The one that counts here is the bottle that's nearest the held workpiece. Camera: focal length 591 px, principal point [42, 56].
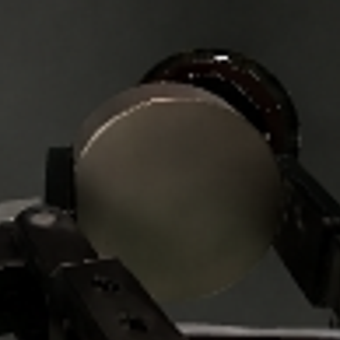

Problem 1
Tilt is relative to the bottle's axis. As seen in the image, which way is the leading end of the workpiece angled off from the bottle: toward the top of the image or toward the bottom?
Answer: top

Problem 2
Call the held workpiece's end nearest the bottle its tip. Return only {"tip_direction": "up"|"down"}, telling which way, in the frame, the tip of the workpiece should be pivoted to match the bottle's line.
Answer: {"tip_direction": "down"}

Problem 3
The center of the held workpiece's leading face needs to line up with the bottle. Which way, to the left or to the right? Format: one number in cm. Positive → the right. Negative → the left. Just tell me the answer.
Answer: +0.6

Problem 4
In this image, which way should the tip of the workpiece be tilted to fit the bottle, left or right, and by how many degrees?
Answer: Right, 19.7 degrees

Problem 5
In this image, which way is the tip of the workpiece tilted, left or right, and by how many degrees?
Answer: Left, 19.7 degrees

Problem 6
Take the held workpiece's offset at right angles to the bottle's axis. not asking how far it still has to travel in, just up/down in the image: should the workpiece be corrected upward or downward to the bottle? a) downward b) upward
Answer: b
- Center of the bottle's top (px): [197, 138]
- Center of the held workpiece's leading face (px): [162, 176]
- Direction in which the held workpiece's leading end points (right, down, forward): [0.02, -0.18, 0.98]
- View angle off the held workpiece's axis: 23.8 deg

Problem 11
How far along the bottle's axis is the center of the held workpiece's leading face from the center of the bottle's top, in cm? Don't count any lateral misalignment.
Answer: Hard to tell from nearly end-on: probably 2 to 4.1 cm. A side view would settle it.
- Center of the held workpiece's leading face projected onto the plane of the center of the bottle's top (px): [179, 165]
